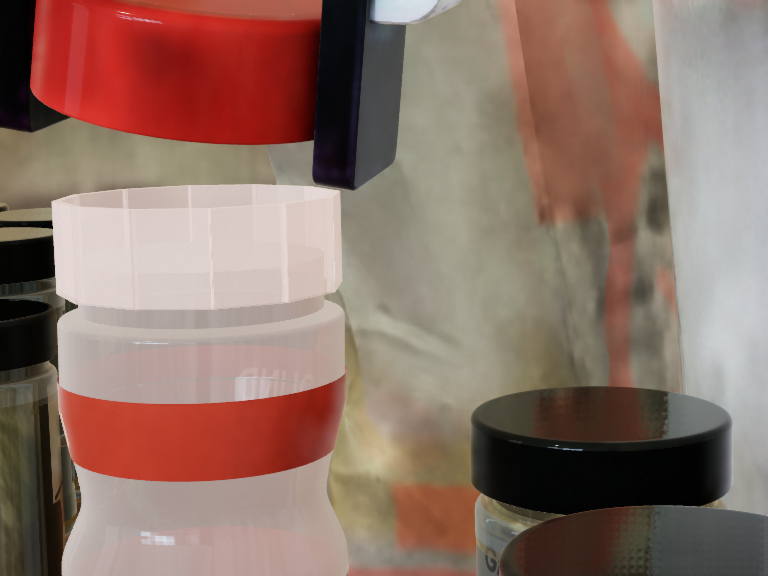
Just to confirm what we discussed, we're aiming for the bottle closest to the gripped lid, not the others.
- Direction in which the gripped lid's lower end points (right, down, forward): [-0.13, 0.93, 0.35]
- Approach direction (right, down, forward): [0.02, 0.99, 0.15]
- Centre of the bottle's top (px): [198, 196]
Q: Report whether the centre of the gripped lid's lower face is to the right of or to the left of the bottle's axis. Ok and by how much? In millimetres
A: 0 mm
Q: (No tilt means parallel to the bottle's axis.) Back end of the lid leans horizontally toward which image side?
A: Right
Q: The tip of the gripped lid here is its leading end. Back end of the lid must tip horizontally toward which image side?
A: Left
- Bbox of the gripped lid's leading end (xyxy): [30, 60, 356, 146]
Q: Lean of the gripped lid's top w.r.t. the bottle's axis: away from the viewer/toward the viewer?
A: Toward
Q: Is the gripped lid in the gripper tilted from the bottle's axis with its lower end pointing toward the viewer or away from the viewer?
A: Away
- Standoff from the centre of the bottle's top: 16 mm
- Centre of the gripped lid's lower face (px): [195, 99]
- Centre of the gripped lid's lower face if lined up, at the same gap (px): [194, 99]
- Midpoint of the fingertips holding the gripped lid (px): [190, 163]
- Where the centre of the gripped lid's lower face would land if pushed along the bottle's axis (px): [199, 195]
